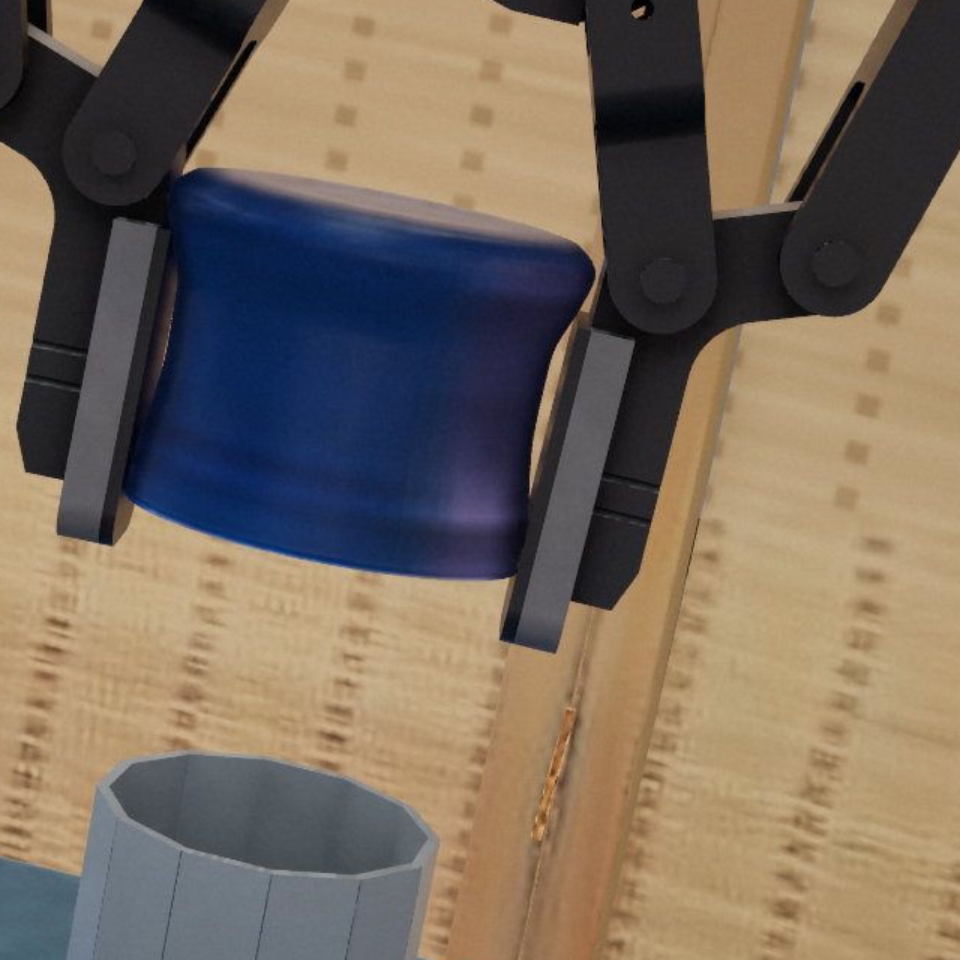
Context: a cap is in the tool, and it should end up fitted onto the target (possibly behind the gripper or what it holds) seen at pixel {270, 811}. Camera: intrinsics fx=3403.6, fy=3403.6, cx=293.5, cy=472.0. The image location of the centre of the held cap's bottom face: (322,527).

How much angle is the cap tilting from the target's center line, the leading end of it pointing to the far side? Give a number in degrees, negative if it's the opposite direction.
-5
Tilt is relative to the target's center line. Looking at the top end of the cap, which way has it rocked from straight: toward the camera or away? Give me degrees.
Away from the camera, 5°
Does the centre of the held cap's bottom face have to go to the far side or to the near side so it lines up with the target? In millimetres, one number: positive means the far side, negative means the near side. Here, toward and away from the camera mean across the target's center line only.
-4.8
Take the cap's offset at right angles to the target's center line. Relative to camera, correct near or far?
Near
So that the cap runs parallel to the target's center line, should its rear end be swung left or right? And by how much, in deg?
1 degree left
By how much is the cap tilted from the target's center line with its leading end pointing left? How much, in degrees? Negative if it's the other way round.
+1
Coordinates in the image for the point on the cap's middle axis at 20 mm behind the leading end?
(356,359)
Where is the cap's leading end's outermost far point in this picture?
(328,496)
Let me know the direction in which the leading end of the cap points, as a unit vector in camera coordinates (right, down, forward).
[-0.19, 0.97, 0.15]
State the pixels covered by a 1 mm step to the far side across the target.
2.8
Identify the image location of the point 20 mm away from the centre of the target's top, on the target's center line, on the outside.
(300,650)
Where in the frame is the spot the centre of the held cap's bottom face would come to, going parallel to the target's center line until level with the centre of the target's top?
(272,798)
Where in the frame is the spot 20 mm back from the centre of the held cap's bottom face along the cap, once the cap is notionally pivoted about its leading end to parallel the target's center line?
(353,361)
